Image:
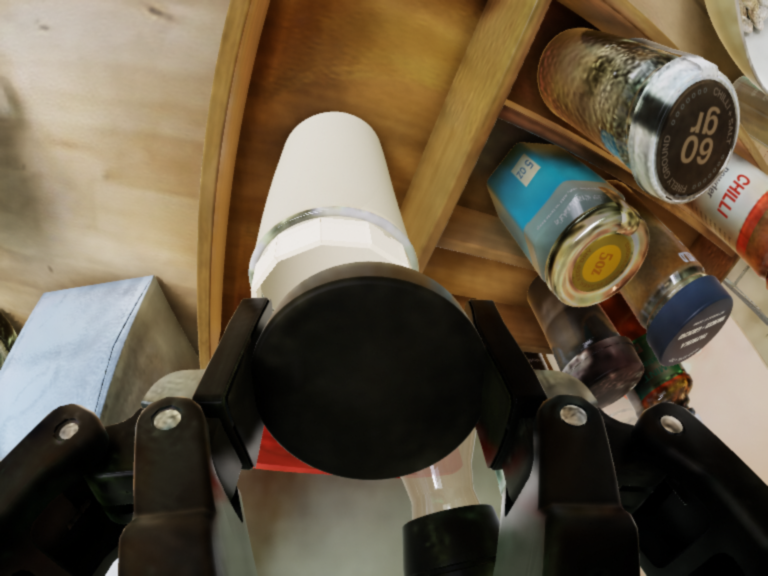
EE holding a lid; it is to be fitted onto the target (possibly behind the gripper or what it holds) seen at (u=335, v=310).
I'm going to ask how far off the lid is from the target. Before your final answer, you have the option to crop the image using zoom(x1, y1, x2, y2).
zoom(180, 120, 570, 510)
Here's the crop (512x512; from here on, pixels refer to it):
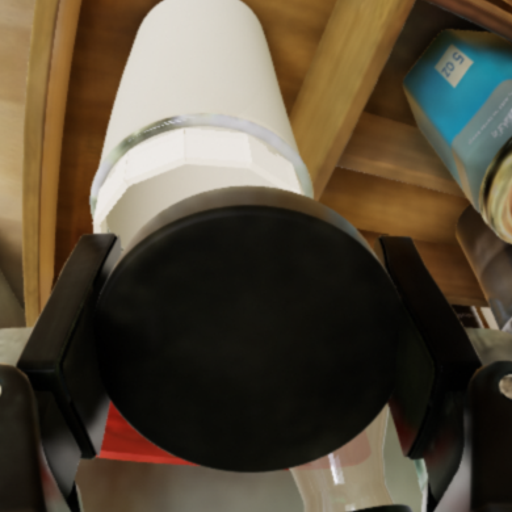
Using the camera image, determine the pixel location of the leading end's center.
[248, 323]
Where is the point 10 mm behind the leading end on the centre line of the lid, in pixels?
[249, 352]
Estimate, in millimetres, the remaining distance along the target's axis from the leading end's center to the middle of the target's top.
17.0 mm
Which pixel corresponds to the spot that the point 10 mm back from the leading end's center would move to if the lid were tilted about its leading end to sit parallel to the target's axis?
[255, 370]
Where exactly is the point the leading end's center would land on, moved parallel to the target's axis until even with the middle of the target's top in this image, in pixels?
[239, 255]
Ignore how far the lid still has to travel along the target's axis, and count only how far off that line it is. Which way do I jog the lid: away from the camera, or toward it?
toward
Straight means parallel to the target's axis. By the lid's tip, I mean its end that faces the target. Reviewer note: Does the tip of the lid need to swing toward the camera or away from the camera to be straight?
The tip needs to swing 25° toward the camera.
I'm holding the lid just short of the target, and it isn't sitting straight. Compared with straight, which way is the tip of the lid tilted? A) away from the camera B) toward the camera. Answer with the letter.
A
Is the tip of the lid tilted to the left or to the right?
The tip is tilted to the right.
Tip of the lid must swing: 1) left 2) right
1
